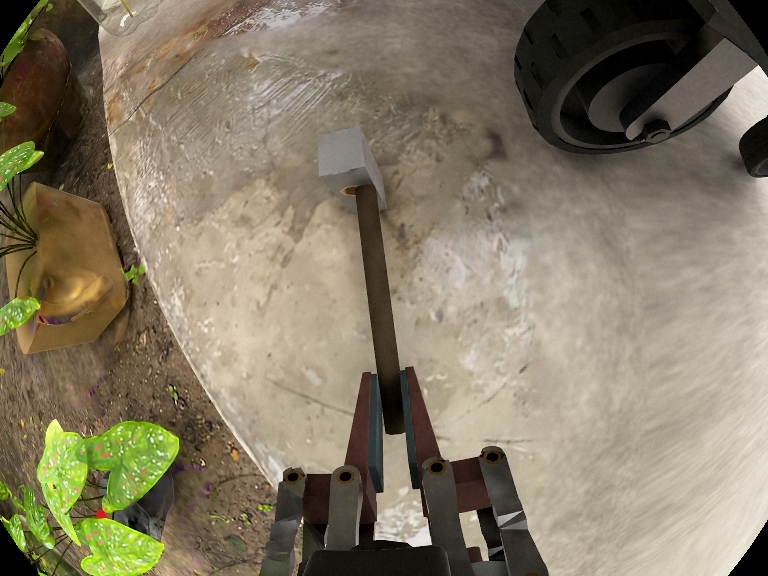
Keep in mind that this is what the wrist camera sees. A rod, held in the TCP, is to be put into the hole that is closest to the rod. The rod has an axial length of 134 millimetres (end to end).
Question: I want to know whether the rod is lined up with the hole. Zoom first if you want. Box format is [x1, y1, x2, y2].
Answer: [310, 150, 420, 260]
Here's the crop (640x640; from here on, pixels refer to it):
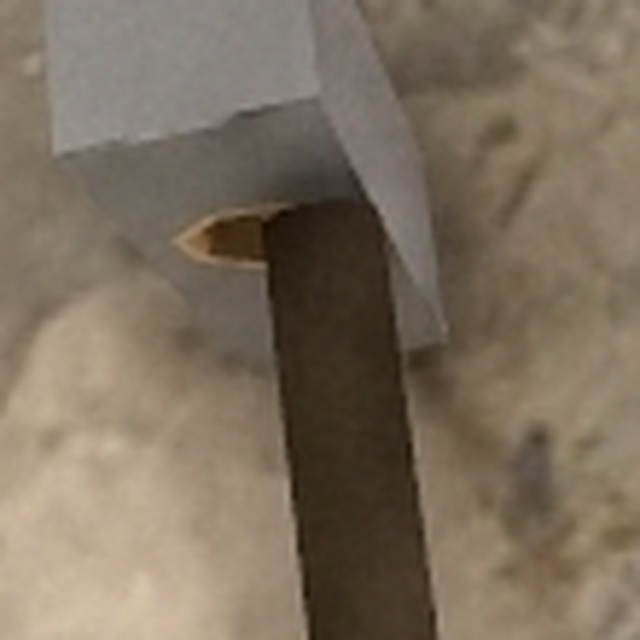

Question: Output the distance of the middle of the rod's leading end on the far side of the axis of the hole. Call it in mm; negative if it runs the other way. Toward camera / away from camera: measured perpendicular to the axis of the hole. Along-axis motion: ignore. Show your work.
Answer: Leading end at (321, 221), hole at (263, 237)
Gap along the axis ≈ 3.1 mm
Pushed straight in, it lands at (318, 192)
Its miss has a component of 38.0 px closer to the camera
Scale that way ≈ 4.09 px/mm
Offset = 38.0 / 4.09 = 9.3 mm
So: -9.3

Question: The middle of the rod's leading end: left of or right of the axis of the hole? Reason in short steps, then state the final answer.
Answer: Leading end at (321, 221), hole at (263, 237)
Gap along the axis ≈ 3.1 mm
Pushed straight in, it lands at (318, 192)
Its miss has a component of 59.8 px right
Scale that way ≈ 10.18 px/mm
Offset = 59.8 / 10.18 = 5.9 mm
So: right
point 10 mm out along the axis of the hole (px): (273, 328)
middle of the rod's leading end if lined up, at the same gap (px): (266, 265)
